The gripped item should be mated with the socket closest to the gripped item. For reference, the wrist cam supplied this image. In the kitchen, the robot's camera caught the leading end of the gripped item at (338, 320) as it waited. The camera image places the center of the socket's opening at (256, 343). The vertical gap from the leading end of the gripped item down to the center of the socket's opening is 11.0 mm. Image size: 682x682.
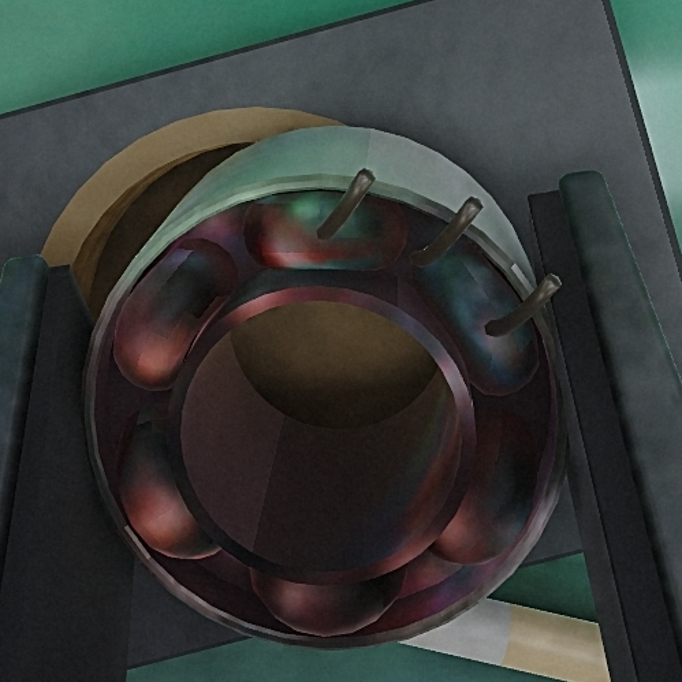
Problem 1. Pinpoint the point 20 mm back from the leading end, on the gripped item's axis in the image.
(329, 376)

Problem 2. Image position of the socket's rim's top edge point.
(256, 141)

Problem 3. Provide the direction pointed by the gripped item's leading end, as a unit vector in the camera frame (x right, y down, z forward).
[0.08, -0.12, 0.99]

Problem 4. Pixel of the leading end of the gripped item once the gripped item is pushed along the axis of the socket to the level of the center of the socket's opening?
(339, 308)

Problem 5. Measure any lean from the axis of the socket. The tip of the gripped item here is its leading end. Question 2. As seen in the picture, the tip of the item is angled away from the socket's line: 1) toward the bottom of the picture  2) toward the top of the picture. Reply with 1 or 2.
2

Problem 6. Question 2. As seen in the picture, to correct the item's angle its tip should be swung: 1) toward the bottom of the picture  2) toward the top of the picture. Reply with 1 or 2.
1

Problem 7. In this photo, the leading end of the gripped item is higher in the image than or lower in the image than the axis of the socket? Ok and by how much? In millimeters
4.4 mm higher

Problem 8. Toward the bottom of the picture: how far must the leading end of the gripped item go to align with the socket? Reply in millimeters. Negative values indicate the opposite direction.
4.4

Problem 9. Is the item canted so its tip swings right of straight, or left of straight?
Right

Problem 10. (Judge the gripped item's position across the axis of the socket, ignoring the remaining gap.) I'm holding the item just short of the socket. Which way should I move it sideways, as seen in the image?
Left.
